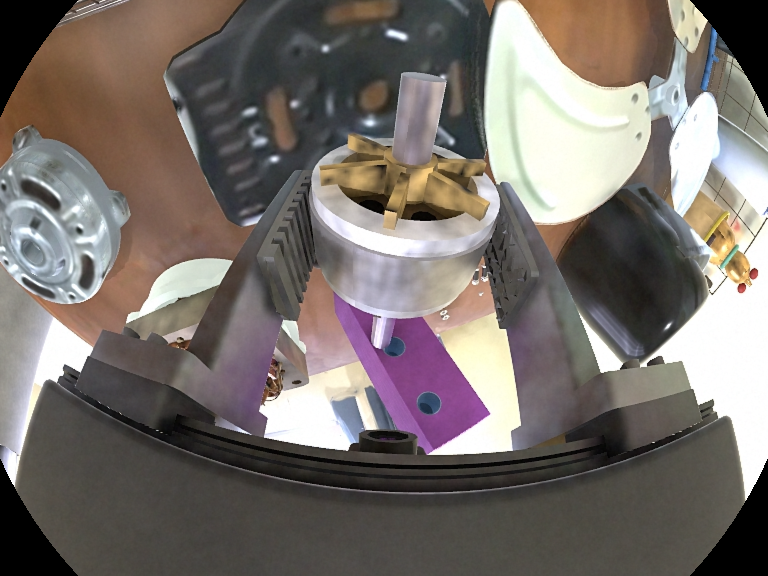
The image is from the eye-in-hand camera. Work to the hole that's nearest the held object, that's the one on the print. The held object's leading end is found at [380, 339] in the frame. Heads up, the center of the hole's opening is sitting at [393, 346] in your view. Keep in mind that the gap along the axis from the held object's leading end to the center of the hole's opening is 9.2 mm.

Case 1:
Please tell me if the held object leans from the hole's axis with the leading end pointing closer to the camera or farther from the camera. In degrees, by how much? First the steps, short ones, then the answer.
Leading end at [380, 339]
50 mm back along its center line: [391, 278]
If it were straight, that would be at [391, 271]
The difference has a component of 6.4 px closer to the camera
At about 1.93 px/mm, that's 6.4 / 1.93 = 3.3 mm
Its back end leans asin(3.3 / 50) = 4° that way, so its leading end points farther from the camera
=> 4° farther
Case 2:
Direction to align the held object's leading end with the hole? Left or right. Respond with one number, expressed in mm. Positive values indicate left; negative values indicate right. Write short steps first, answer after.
Leading end at [380, 339], hole at [393, 346]
Gap along the axis ≈ 9.2 mm
Pushed straight in, it lands at [379, 348]
Its miss has a component of 13.7 px left
Scale that way ≈ 1.86 px/mm
Offset = 13.7 / 1.86 = 7.4 mm
=> -7.4
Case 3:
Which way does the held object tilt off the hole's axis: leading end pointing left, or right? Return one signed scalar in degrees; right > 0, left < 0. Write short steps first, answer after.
Leading end at [380, 339]
50 mm back along its center line: [391, 278]
If it were straight, that would be at [391, 271]
The difference has a component of 1.5 px right
At about 2.69 px/mm, that's 1.5 / 2.69 = 0.6 mm
Its back end leans asin(0.6 / 50) = 1° that way, so its leading end points left
=> -1
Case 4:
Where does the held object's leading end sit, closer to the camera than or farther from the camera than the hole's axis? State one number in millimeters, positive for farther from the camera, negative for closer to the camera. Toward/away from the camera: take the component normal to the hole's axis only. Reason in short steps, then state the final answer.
Leading end at [380, 339], hole at [393, 346]
Gap along the axis ≈ 9.2 mm
Pushed straight in, it lands at [379, 348]
Its miss has a component of 4.7 px closer to the camera
Scale that way ≈ 1.6 px/mm
Offset = 4.7 / 1.6 = 2.9 mm
=> -2.9
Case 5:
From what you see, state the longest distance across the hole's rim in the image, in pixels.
22
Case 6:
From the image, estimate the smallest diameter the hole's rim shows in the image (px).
18
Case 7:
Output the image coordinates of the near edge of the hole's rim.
[392, 356]
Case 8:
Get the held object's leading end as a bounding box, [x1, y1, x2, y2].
[371, 331, 390, 348]
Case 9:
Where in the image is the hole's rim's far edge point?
[395, 337]
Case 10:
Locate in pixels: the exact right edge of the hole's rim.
[404, 348]
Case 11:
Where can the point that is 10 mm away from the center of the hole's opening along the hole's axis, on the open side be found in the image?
[396, 337]
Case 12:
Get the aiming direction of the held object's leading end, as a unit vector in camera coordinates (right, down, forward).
[-0.09, 0.60, 0.79]
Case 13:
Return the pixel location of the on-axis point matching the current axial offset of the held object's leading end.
[395, 337]
